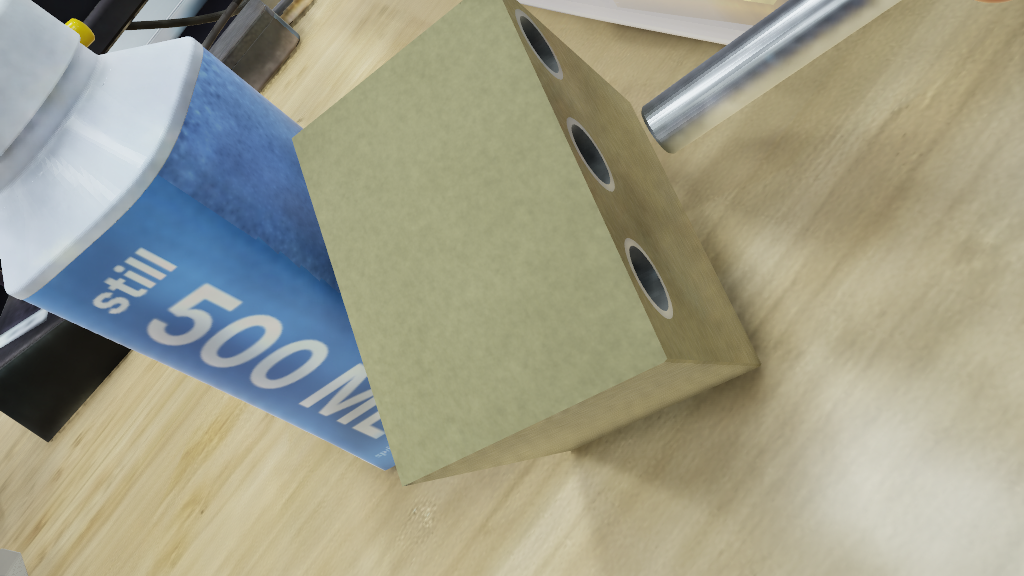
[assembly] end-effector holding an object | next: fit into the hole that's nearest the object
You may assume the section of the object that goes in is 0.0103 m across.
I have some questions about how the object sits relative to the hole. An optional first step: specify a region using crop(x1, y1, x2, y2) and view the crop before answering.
crop(470, 0, 800, 330)
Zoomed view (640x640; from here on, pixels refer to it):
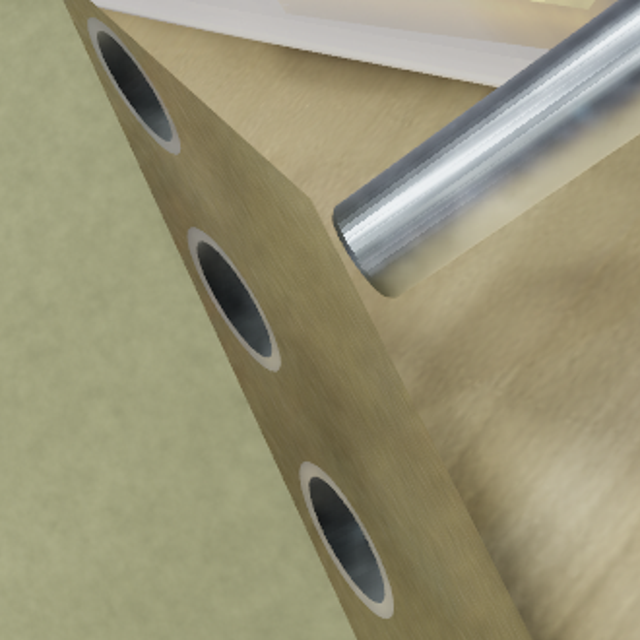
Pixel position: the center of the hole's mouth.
(235, 299)
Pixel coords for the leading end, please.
(361, 255)
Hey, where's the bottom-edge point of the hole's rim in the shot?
(270, 357)
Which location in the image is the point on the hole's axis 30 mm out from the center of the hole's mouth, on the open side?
(536, 107)
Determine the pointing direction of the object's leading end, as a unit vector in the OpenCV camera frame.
[-0.74, 0.49, 0.45]
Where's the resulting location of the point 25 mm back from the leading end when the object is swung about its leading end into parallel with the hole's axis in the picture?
(615, 97)
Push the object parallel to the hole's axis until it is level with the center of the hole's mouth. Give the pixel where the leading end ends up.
(263, 317)
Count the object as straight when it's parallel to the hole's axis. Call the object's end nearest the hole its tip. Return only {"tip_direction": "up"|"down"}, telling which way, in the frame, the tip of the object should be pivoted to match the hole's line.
{"tip_direction": "up"}
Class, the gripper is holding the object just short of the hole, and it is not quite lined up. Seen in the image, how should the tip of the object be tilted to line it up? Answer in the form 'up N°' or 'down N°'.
up 3.2°
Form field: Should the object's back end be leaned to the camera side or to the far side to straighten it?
The back end should be leaned 3.1° to the far side.
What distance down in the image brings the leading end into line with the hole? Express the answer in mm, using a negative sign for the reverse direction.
-2.8
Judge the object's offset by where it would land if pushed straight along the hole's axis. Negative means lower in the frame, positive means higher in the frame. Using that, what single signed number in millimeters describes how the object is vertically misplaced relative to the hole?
-2.8 mm
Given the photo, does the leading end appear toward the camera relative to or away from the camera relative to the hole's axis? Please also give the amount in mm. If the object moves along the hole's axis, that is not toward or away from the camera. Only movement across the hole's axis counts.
Away, 6.1 mm
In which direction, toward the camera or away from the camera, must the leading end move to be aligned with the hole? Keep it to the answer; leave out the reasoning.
Toward
